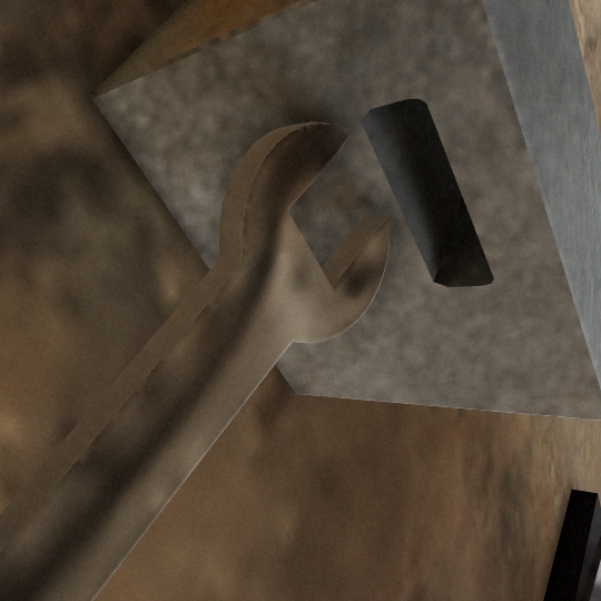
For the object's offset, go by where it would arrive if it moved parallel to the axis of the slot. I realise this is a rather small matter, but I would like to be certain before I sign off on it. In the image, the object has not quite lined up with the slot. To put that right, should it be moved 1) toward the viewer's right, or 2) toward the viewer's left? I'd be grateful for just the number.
1

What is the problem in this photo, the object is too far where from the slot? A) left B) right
A

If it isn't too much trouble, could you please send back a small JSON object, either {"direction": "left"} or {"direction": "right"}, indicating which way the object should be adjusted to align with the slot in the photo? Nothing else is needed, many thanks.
{"direction": "right"}

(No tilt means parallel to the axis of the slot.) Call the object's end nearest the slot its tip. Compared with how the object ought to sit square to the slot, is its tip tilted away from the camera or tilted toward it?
Toward it

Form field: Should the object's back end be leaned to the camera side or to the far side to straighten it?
The back end should be leaned 7° to the camera side.

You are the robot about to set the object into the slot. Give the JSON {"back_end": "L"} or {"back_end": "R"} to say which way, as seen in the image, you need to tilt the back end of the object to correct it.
{"back_end": "R"}

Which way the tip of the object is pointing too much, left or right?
It points too much to the right.

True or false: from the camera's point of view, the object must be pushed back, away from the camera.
True

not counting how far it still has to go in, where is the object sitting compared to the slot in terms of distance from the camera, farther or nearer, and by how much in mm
nearer, 1 mm

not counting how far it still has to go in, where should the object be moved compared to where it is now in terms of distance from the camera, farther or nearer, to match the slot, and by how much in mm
farther, 1 mm
